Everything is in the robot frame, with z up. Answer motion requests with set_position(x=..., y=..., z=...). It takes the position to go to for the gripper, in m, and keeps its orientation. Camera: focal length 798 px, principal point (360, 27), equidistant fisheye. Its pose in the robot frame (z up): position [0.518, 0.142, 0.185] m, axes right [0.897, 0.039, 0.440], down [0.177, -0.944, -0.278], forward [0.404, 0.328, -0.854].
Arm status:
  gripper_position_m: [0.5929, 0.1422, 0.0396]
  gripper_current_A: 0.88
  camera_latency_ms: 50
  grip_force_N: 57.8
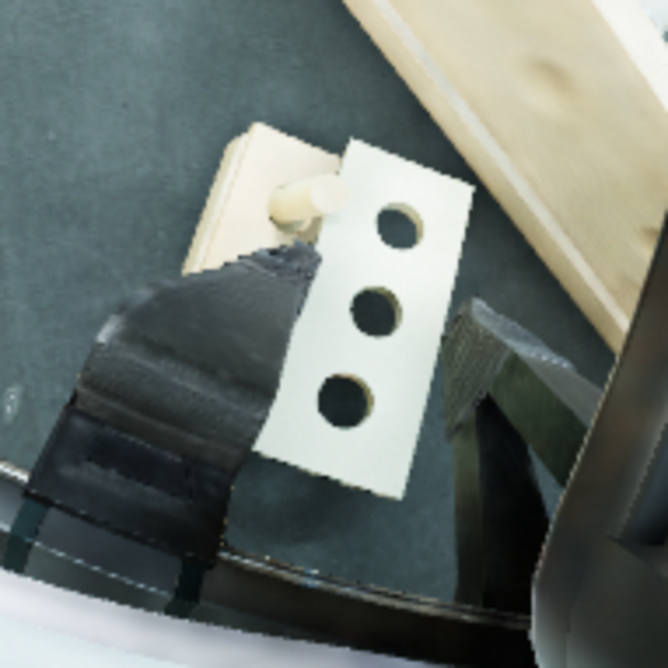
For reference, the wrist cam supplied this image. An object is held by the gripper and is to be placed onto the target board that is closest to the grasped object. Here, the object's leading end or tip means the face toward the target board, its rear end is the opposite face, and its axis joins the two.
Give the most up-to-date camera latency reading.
50 ms
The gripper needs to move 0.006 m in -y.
set_position(x=0.5929, y=0.1362, z=0.0396)
